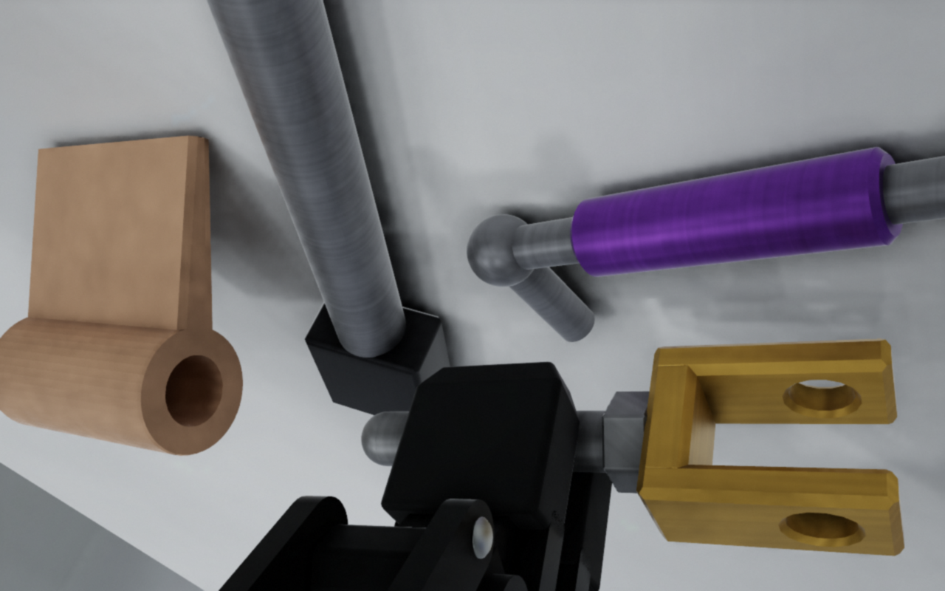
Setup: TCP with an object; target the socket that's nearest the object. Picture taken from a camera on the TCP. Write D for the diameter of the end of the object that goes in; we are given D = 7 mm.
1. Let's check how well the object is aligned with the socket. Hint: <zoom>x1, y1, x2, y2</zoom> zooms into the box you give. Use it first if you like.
<zoom>0, 170, 420, 590</zoom>
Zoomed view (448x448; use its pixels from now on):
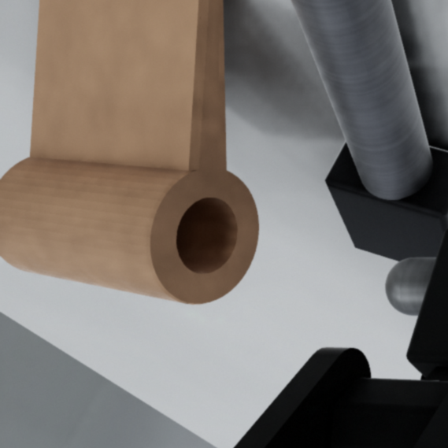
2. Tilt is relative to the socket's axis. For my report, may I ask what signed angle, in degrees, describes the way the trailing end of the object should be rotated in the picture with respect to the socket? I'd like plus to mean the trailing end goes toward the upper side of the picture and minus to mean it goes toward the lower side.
-7°
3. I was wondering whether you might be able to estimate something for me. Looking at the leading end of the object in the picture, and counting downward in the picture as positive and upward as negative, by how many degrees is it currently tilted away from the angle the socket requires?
+7°
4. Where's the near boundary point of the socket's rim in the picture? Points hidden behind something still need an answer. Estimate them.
(177,230)
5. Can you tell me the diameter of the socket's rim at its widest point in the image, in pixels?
77
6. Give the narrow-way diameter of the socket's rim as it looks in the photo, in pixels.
60
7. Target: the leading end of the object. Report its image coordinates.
(390,286)
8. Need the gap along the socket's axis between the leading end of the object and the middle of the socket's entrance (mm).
33.9
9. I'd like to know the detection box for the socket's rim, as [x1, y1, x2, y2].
[176, 197, 237, 273]
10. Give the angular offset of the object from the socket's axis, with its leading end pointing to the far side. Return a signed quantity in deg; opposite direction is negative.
-4
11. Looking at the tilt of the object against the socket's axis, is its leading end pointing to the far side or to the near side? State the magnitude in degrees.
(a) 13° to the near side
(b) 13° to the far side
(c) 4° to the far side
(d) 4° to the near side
d
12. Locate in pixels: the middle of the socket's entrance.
(207,235)
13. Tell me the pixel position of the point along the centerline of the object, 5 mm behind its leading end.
(424,286)
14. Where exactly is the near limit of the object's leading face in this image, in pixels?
(376,284)
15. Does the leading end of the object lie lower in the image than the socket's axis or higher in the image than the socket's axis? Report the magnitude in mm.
3.0 mm lower
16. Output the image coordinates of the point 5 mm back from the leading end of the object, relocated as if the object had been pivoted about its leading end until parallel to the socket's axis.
(422,291)
